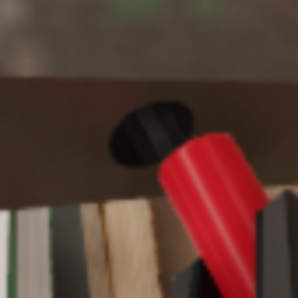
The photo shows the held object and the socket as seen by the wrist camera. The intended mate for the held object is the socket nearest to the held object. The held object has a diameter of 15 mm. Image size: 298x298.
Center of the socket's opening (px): (152,134)
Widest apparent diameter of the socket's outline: 93 px
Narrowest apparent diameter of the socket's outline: 57 px
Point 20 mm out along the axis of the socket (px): (195,211)
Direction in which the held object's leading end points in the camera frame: [-0.50, -0.77, 0.40]

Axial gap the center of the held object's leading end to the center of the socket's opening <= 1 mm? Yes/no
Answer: No
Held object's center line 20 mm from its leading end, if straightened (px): (244,239)
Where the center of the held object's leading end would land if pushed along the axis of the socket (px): (168,112)

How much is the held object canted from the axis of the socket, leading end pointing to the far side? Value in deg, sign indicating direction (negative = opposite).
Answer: -11

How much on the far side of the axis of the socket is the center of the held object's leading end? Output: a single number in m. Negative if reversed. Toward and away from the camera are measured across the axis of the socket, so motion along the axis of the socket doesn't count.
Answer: -0.003

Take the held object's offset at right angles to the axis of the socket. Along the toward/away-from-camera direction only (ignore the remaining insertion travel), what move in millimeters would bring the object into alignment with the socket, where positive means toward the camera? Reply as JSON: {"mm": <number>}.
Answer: {"mm": -3}
